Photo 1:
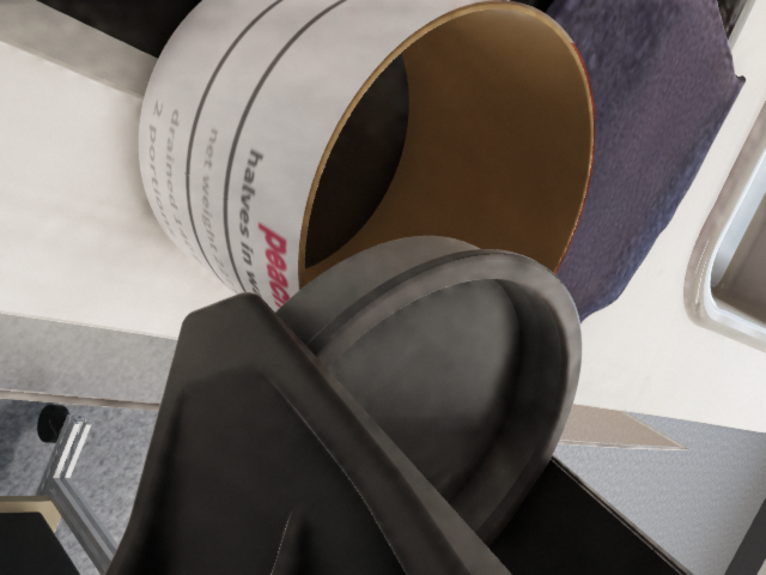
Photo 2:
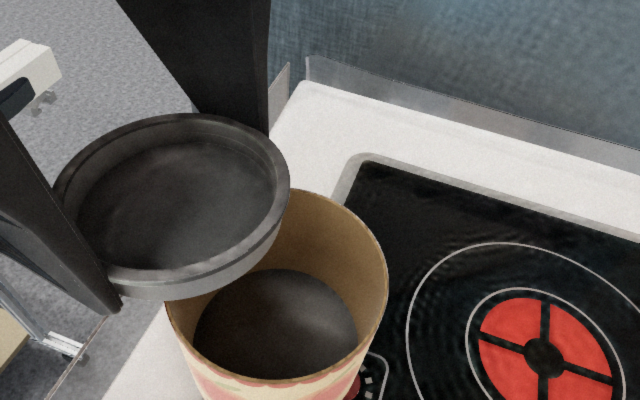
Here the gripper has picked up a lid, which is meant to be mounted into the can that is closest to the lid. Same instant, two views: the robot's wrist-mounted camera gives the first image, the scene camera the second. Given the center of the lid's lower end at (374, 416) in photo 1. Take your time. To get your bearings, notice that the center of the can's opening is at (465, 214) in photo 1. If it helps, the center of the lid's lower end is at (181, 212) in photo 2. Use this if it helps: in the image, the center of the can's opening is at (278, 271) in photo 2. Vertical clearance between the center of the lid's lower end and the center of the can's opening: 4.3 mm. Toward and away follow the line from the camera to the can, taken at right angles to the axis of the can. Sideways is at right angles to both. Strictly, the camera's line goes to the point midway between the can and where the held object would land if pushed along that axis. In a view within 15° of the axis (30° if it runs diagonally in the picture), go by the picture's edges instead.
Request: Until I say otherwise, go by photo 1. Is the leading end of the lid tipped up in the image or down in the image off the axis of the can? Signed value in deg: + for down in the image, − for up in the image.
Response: -4

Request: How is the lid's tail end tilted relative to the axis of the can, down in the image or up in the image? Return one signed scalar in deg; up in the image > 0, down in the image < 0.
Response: -4

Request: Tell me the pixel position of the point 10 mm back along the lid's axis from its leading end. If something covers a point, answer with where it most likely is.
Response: (414, 453)

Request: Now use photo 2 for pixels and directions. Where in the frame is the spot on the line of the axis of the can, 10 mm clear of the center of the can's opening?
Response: (278, 252)

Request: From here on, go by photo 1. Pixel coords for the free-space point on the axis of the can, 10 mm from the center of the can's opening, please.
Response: (513, 236)

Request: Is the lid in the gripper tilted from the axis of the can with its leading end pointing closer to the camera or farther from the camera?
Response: farther

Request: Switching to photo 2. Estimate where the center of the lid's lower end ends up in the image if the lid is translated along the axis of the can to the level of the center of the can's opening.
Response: (183, 221)

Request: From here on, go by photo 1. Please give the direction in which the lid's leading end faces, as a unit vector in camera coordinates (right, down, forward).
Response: [-0.60, -0.43, 0.67]

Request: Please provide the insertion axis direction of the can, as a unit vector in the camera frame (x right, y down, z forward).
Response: [-0.65, -0.39, 0.66]

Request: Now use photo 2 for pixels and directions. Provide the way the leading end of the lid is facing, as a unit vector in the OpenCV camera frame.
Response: [-0.04, 0.68, 0.73]

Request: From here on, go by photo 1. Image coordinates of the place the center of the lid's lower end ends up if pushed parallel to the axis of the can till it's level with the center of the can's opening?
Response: (356, 403)

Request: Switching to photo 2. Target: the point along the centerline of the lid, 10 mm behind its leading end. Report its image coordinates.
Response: (174, 189)

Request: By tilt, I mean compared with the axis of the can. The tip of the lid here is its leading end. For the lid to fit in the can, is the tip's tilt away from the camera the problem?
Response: No
